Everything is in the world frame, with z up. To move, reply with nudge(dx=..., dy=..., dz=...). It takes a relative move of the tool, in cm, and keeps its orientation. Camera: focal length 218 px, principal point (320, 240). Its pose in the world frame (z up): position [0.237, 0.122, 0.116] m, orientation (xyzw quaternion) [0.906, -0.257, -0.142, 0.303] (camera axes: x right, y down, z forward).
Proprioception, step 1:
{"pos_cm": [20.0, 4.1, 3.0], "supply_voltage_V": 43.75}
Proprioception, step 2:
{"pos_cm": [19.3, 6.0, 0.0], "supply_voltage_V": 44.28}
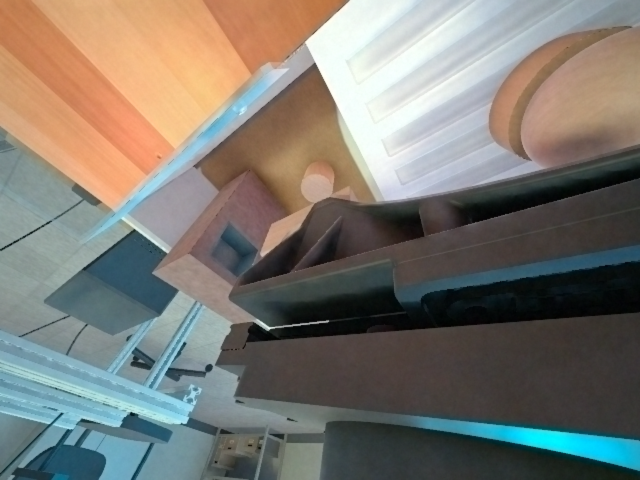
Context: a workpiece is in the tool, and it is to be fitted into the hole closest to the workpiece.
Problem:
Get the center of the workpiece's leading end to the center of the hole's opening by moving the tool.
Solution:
nudge(dx=-3.1, dy=1.3, dz=-0.4)

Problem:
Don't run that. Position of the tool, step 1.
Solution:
[20.0, 4.1, 3.0]
